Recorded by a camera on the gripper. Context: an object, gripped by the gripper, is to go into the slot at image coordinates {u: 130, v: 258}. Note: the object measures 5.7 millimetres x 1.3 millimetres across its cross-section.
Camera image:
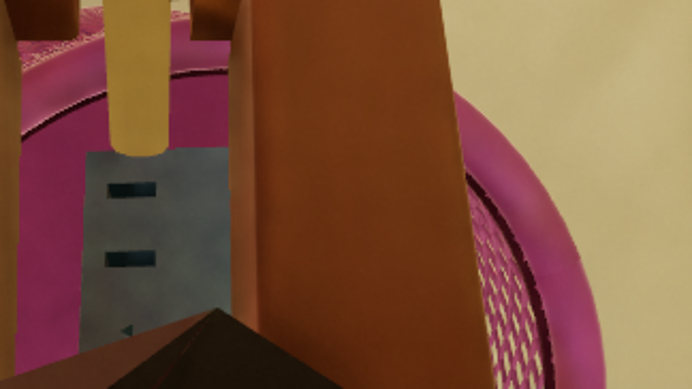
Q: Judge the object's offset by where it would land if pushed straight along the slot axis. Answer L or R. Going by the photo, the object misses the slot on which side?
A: R

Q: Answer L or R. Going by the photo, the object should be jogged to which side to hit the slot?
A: L

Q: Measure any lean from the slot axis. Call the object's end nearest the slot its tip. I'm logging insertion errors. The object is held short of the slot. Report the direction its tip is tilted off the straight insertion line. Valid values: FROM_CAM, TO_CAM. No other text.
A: FROM_CAM

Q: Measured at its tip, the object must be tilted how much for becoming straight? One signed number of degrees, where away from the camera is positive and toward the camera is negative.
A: -4°

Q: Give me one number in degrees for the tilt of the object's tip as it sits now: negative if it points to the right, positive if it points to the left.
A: +5°

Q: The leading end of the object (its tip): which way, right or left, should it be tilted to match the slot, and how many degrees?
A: Right, 5°

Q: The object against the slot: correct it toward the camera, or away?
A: away

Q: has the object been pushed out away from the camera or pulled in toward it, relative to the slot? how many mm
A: pulled in toward the camera, 12.6 mm
